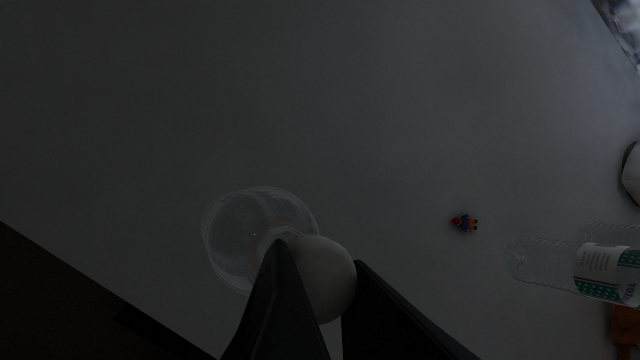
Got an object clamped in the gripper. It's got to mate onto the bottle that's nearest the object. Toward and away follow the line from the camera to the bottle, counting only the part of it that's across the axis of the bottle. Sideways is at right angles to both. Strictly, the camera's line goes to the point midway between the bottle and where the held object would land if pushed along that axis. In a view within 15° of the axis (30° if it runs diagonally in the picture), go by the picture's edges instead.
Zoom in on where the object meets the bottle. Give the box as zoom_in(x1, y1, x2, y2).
zoom_in(220, 200, 380, 360)
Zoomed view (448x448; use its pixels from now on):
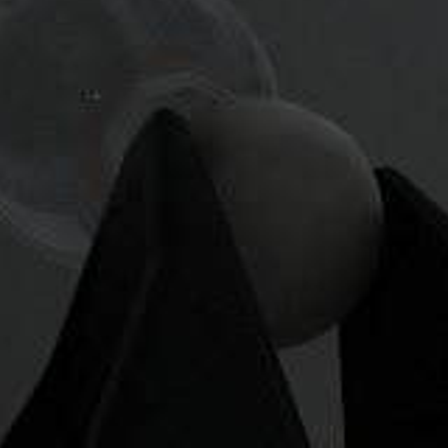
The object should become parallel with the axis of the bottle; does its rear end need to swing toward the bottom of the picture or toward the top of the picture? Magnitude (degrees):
up, 1 degree
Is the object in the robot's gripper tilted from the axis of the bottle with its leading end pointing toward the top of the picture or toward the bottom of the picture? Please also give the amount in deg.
up, 1 degree
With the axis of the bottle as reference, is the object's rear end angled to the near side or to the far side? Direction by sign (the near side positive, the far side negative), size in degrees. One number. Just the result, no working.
1
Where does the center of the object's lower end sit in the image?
(247, 209)
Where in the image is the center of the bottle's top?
(189, 147)
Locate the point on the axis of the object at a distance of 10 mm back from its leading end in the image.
(274, 228)
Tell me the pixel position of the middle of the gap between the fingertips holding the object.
(257, 153)
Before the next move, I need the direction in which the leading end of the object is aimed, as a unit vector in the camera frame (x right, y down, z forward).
[-0.34, 0.05, 0.94]
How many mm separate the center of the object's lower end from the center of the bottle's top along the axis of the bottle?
33.1 mm
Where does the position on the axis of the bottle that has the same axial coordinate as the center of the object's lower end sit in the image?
(261, 184)
